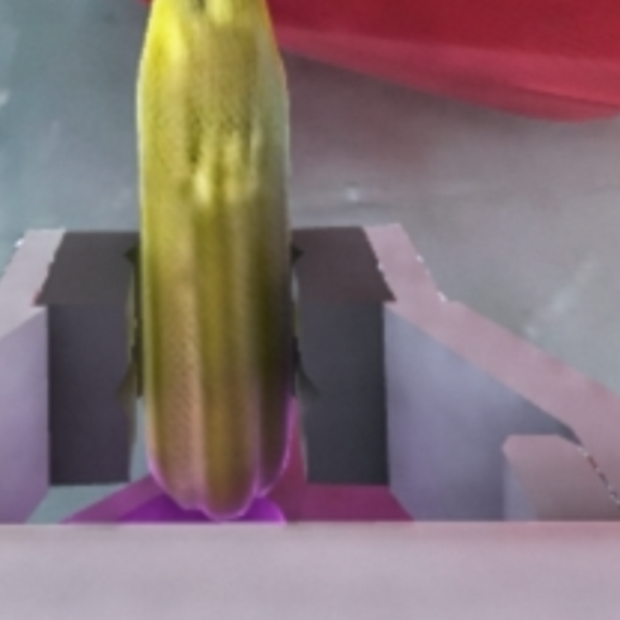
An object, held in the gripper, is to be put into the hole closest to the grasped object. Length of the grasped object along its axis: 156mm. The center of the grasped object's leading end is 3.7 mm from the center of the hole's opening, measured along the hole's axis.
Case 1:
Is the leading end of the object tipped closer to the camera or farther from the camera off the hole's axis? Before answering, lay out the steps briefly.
If it were straight, the object would be seen about 67° from end-on
It's seen about 46° from end-on
Its back end leans 67 - 46 = 21° closer to the camera, so its leading end points farther from the camera
Answer: farther

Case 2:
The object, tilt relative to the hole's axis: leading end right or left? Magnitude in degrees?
4° left

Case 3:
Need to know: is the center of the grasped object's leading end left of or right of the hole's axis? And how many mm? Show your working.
Leading end at [217, 465], hole at [190, 542]
Gap along the axis ≈ 3.7 mm
Pushed straight in, it lands at [221, 505]
Its miss has a component of 34.2 px right
Scale that way ≈ 8.79 px/mm
Offset = 34.2 / 8.79 = 3.9 mm
Answer: 3.9 mm right

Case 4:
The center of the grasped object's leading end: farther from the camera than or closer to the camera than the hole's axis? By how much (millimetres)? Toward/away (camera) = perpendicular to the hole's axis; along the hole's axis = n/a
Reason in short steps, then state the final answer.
Leading end at [217, 465], hole at [190, 542]
Gap along the axis ≈ 3.7 mm
Pushed straight in, it lands at [221, 505]
Its miss has a component of 32.1 px farther from the camera
Scale that way ≈ 5.31 px/mm
Offset = 32.1 / 5.31 = 6.0 mm
Answer: 6.0 mm farther
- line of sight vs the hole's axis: 64°
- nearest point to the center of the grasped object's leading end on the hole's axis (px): [186, 499]
